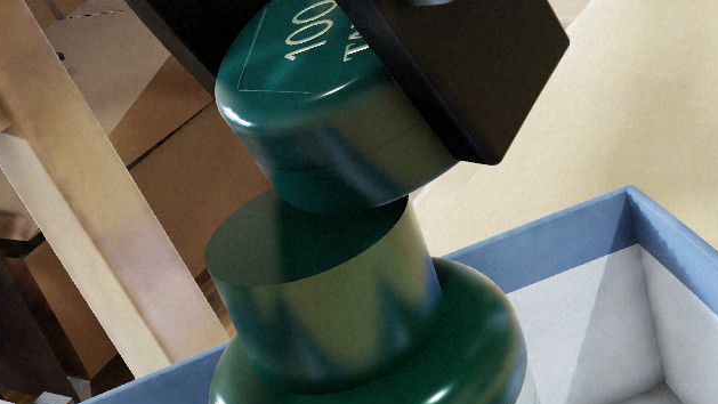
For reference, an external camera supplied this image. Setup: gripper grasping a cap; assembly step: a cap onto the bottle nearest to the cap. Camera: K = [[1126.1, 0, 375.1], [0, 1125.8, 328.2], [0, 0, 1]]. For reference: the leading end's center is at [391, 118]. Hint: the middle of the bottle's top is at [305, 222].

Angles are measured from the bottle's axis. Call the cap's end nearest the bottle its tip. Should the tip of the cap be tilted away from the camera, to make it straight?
No

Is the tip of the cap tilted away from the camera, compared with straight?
Yes

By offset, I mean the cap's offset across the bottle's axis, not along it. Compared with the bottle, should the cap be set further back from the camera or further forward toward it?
Further forward

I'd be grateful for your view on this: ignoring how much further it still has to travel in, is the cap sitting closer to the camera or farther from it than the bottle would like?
farther
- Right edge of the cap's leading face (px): [511, 51]
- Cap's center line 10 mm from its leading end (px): [360, 65]
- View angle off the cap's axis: 59°
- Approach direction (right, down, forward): [0.30, 0.78, 0.54]
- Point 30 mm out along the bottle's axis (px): [228, 28]
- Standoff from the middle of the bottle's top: 6.9 mm
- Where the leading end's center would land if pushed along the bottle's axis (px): [404, 159]
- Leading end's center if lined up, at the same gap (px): [288, 181]
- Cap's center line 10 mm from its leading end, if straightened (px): [370, 56]
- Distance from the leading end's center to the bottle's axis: 18.7 mm
